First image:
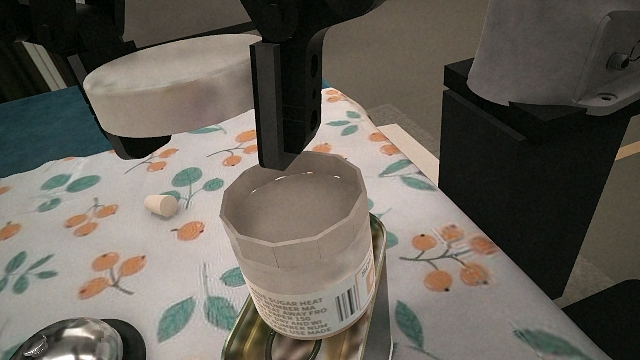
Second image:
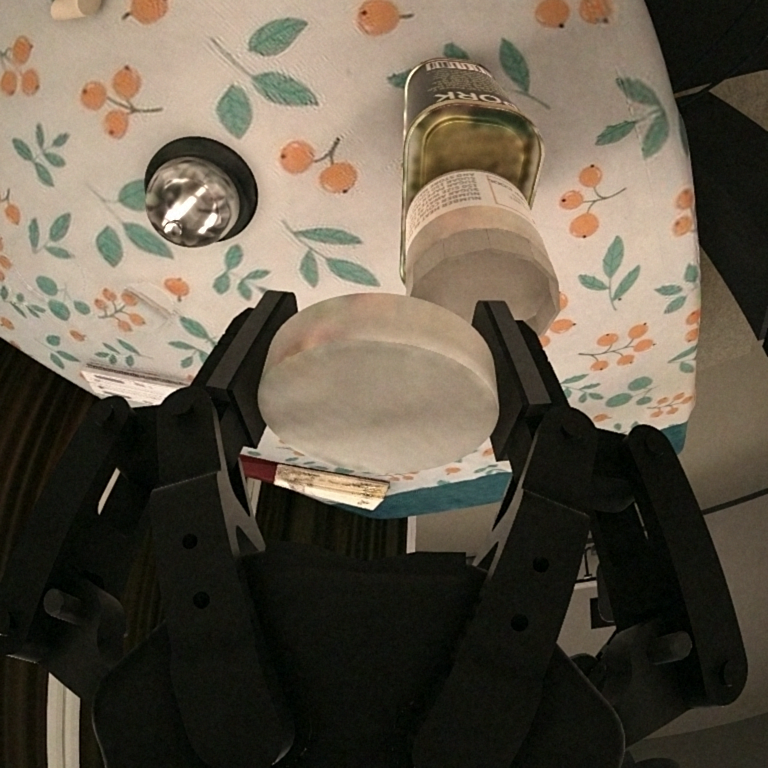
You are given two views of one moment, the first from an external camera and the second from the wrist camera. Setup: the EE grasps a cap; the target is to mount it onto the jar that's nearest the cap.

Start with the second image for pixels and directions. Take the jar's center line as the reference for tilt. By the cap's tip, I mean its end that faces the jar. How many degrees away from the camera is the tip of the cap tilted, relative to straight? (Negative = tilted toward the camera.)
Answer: 4°
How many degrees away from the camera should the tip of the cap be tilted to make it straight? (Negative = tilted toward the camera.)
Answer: -4°
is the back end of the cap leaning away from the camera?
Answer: no
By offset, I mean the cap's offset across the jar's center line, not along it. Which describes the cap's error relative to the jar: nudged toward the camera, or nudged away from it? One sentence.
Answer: It's nudged toward the camera.
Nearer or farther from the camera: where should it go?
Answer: farther
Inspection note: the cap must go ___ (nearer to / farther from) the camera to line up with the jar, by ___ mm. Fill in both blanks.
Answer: Farther from, 10.4 mm
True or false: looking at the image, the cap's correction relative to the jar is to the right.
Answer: True
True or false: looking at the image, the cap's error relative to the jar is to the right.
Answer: False
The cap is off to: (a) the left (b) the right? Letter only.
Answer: a
